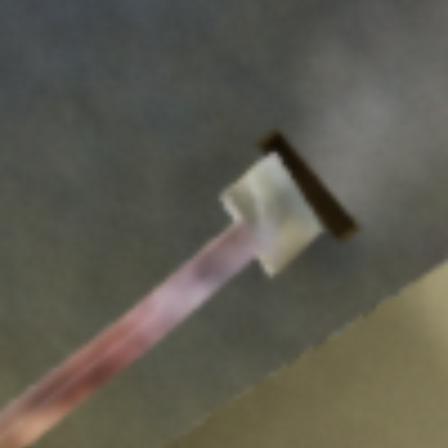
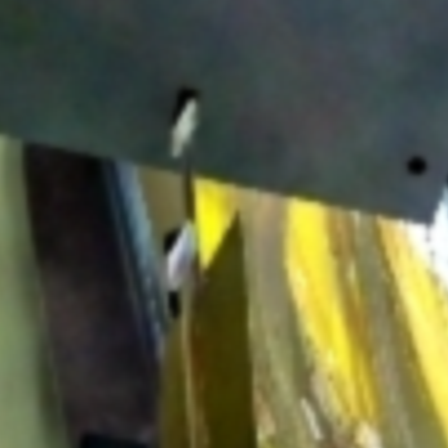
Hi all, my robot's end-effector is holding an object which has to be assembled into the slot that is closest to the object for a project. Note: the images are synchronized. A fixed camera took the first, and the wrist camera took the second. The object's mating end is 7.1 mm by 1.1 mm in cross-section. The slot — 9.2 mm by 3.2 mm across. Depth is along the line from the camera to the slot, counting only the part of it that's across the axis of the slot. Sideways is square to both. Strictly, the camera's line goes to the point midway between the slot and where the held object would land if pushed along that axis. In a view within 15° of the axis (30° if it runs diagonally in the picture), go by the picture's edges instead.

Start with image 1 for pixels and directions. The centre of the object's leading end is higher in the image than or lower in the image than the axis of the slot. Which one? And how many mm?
higher, 0.3 mm
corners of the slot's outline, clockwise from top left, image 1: (260, 147), (278, 132), (357, 225), (338, 238)
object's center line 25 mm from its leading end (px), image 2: (186, 206)
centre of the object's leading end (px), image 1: (296, 192)
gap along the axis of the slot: 1.1 mm
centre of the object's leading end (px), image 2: (183, 117)
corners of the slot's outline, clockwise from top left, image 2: (180, 89), (200, 93), (188, 142), (169, 138)
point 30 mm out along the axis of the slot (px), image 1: (41, 427)
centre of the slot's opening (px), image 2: (184, 116)

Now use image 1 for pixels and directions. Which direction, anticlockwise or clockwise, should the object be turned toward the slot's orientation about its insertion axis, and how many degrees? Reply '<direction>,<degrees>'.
anticlockwise,14

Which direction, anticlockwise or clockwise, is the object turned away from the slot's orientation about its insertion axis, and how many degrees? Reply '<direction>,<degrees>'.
clockwise,14
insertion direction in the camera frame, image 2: [0.07, -0.39, 0.92]
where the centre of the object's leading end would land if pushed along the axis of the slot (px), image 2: (183, 114)

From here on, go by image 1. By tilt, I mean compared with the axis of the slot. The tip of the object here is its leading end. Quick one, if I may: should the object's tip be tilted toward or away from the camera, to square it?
Toward

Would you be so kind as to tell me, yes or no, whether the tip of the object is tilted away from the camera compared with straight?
Yes
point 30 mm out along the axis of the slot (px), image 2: (169, 224)
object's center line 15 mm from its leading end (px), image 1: (172, 297)
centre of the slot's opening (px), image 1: (308, 186)
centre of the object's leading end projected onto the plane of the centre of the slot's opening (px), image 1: (305, 184)

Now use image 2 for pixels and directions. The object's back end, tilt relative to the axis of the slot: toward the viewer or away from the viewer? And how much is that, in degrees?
toward, 1°

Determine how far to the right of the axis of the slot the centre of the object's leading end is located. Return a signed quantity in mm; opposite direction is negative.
-0.2
